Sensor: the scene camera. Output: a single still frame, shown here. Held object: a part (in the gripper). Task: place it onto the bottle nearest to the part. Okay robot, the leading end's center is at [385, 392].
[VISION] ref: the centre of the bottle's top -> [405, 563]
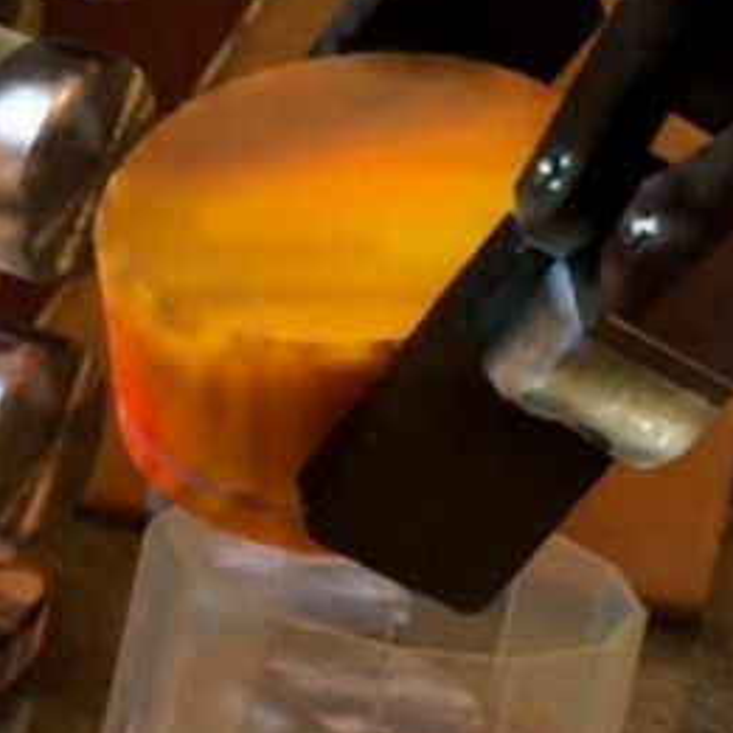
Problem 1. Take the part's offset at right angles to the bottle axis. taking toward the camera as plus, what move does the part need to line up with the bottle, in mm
+11 mm
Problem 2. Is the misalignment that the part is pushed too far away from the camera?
Yes
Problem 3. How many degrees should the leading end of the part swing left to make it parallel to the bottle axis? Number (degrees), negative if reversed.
14
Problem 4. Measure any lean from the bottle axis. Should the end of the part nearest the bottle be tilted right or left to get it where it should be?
left
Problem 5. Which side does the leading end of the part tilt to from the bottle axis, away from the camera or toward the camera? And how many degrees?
Away, 20 deg
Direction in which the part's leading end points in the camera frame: [0.03, 0.81, 0.59]
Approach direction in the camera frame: [-0.22, 0.94, 0.28]
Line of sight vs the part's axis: 54 deg
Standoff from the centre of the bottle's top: 13 mm
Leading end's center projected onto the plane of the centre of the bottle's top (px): [360, 517]
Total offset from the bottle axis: 12 mm
